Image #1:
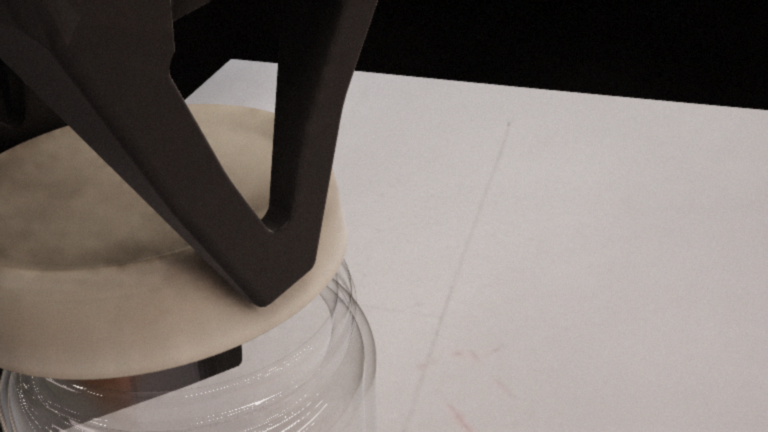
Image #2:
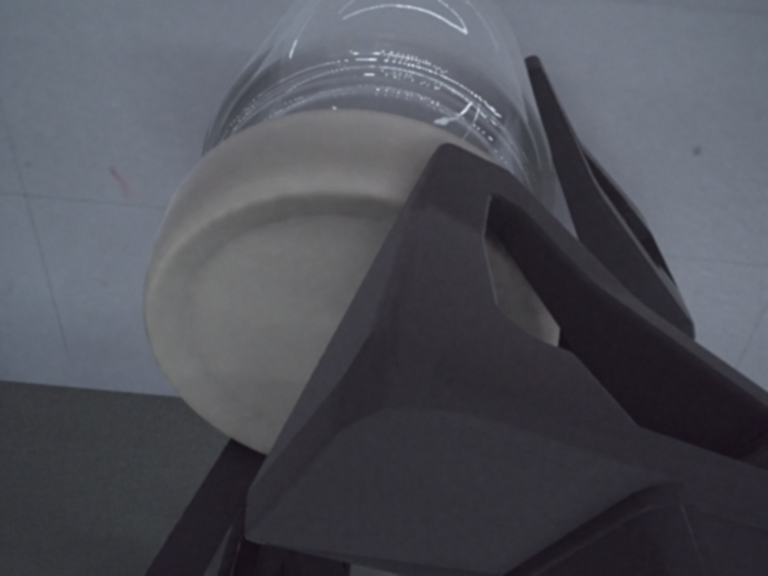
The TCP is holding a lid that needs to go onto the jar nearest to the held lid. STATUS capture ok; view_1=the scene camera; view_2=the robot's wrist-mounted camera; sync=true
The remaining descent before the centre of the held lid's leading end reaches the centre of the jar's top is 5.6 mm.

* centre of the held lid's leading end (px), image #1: [155, 255]
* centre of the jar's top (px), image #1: [183, 284]
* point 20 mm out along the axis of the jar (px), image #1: [172, 205]
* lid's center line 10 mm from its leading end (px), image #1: [145, 215]
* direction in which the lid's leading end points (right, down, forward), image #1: [0.08, 0.87, 0.48]
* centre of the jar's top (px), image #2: [367, 251]
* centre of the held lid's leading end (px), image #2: [357, 290]
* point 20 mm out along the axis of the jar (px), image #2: [358, 308]
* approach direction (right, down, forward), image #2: [0.07, -0.58, 0.81]
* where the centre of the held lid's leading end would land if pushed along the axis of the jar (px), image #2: [359, 276]
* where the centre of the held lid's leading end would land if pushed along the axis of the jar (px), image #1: [158, 277]
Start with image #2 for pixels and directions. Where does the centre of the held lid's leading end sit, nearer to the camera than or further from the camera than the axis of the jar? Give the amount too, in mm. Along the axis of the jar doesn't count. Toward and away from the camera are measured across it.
further, 6.7 mm
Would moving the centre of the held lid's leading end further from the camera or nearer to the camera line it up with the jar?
nearer
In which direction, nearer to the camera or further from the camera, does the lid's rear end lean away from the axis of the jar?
further
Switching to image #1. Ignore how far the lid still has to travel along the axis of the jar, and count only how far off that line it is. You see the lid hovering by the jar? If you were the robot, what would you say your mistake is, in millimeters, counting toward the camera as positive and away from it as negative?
-4.6 mm
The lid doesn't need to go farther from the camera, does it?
No, it doesn't.
